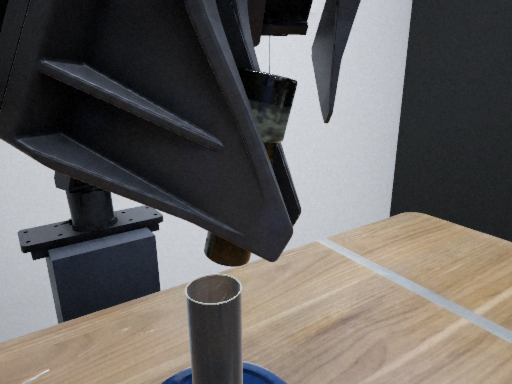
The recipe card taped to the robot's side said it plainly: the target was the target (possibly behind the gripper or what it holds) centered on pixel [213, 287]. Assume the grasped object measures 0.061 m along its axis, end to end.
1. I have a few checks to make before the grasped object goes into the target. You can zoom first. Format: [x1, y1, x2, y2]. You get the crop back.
[120, 160, 280, 320]
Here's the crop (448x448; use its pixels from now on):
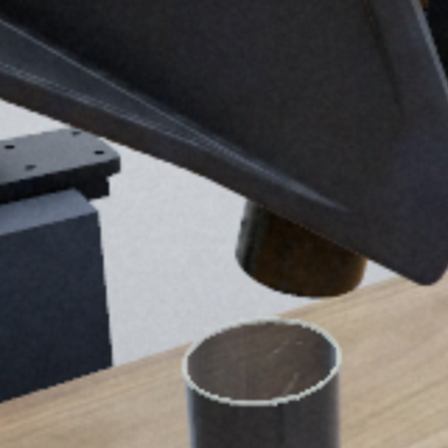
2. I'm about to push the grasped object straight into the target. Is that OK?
Not yet. Tilt the grasped object's top 13 degrees left, pivoting on its lower end. Shift the grasped object 5 mm left and 4 mm toward the camera. Then push it straight in.
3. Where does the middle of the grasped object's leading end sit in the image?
(299,266)
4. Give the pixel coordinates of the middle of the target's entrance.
(262,357)
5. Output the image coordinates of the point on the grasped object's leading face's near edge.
(301,299)
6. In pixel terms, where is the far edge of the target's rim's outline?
(261,319)
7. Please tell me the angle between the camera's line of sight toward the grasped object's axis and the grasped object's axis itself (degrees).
63
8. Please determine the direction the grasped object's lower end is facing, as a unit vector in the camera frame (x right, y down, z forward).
[-0.22, 0.93, 0.29]
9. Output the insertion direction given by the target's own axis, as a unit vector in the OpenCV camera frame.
[0.01, 0.95, 0.30]
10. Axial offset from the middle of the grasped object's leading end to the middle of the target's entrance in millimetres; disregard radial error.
10 mm
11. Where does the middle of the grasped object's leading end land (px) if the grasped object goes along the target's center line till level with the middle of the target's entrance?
(301,335)
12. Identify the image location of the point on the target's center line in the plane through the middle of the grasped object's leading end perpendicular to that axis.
(258,286)
